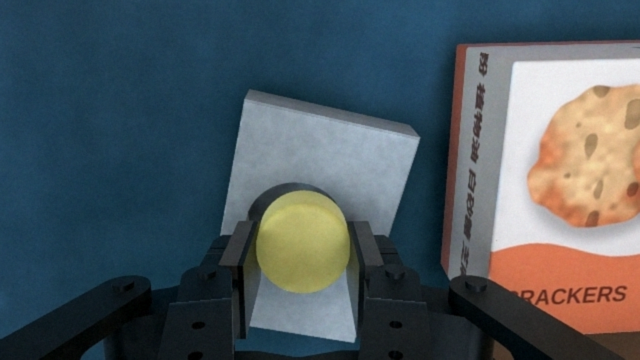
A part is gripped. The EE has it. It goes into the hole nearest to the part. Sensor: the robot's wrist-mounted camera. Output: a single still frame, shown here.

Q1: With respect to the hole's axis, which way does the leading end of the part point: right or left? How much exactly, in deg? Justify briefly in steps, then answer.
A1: Leading end at [303, 232]
10 mm back along its center line: [303, 242]
If it were straight, that would be at [303, 246]
The difference has a component of 0.5 px left
At about 3.0 px/mm, that's 0.5 / 3.0 = 0.2 mm
Its back end leans asin(0.2 / 10) = 1° that way, so its leading end points right
Final answer: 1 degree right
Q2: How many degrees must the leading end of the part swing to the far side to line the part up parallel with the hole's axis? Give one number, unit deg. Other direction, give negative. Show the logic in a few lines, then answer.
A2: If it were straight, the part would be seen about 28° from end-on
It's seen about 19° from end-on
Its back end leans 28 - 19 = 9° to the near side, so its leading end points to the far side
Final answer: -9
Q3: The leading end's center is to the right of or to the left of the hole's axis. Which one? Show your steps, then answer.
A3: Leading end at [303, 232], hole at [294, 227]
Gap along the axis ≈ 5.6 mm
Pushed straight in, it lands at [303, 225]
Its miss has a component of 8.7 px right
Scale that way ≈ 2.74 px/mm
Offset = 8.7 / 2.74 = 3.2 mm
Final answer: Right
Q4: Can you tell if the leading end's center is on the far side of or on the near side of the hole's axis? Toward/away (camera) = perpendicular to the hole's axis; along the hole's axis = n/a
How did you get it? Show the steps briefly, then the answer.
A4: Leading end at [303, 232], hole at [294, 227]
Gap along the axis ≈ 5.6 mm
Pushed straight in, it lands at [303, 225]
Its miss has a component of 2.0 px to the near side
Scale that way ≈ 2.45 px/mm
Offset = 2.0 / 2.45 = 0.8 mm
Final answer: Near side
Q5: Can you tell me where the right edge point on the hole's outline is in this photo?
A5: [343, 227]
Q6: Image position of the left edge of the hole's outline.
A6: [245, 228]
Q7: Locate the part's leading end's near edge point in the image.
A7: [303, 190]
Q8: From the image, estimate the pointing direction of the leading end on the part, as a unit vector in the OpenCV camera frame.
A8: [-0.03, -0.21, 0.98]
